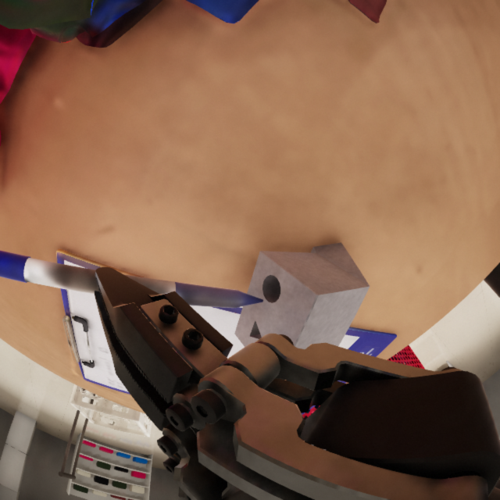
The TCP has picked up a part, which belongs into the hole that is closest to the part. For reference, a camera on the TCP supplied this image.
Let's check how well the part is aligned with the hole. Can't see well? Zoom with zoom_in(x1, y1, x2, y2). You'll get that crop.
zoom_in(200, 270, 300, 370)
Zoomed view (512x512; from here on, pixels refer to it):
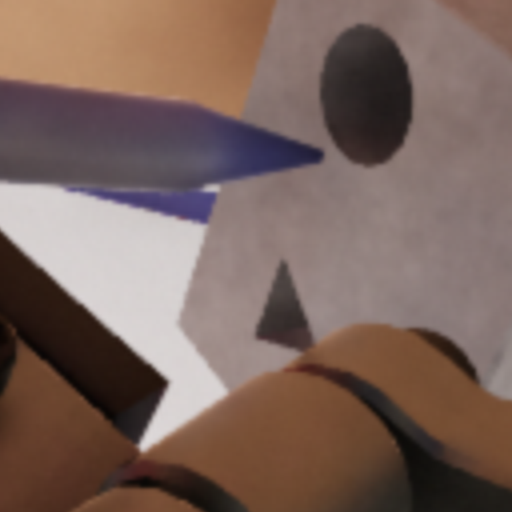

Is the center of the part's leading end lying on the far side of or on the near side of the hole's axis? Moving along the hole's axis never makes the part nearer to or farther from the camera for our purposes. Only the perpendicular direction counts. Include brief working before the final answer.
Leading end at (319, 156), hole at (364, 95)
Gap along the axis ≈ 1.1 mm
Pushed straight in, it lands at (327, 155)
Its miss has a component of 42.6 px to the far side
Scale that way ≈ 6.24 px/mm
Offset = 42.6 / 6.24 = 6.8 mm
Answer: Far side

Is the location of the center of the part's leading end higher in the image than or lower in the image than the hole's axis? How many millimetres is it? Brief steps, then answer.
Leading end at (319, 156), hole at (364, 95)
Gap along the axis ≈ 1.1 mm
Pushed straight in, it lands at (327, 155)
Its miss has a component of 55.5 px toward the bottom of the picture
Scale that way ≈ 9.81 px/mm
Offset = 55.5 / 9.81 = 5.7 mm
Answer: Lower, 5.7 mm

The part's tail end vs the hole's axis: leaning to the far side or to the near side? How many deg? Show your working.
If it were straight, the part would be seen about 52° from end-on
It's seen about 56° from end-on
Its tail end leans 56 - 52 = 4° to the far side, so its leading end points to the near side
Answer: Far side, 4 deg

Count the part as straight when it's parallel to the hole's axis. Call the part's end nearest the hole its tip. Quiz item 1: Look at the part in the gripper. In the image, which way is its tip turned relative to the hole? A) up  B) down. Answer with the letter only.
B

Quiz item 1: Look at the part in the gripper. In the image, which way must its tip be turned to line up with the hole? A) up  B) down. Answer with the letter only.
A

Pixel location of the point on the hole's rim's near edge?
(413, 89)

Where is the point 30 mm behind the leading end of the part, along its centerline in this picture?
(46, 134)

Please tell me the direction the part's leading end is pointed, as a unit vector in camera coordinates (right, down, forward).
[0.86, 0.16, 0.49]
